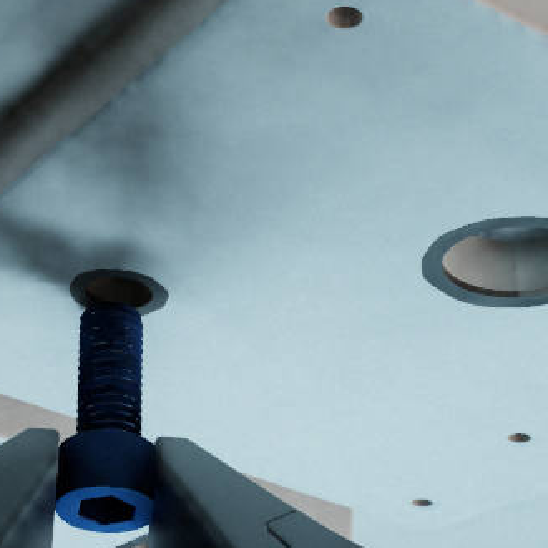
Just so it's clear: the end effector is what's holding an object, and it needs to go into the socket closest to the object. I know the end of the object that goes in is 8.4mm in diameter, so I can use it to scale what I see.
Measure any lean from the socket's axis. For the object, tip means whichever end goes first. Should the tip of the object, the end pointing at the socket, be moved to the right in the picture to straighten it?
Yes

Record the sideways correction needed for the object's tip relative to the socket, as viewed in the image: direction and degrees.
Right, 3°

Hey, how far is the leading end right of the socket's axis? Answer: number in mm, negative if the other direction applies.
-1

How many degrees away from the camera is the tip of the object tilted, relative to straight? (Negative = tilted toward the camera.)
7°

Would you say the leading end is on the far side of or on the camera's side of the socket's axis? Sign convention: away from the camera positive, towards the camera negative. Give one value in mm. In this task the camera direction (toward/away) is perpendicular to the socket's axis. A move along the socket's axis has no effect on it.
4

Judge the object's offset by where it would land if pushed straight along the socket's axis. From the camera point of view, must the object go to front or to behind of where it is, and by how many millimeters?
To front, 4 mm
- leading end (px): (111, 319)
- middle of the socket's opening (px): (118, 293)
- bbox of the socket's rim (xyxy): [84, 276, 152, 309]
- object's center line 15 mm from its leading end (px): (108, 418)
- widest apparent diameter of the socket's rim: 68 px
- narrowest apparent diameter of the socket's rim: 31 px
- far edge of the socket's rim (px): (117, 308)
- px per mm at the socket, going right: 7.8
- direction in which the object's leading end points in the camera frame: [0.06, -0.84, 0.53]
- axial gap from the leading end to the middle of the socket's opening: 2 mm
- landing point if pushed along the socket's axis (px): (112, 306)
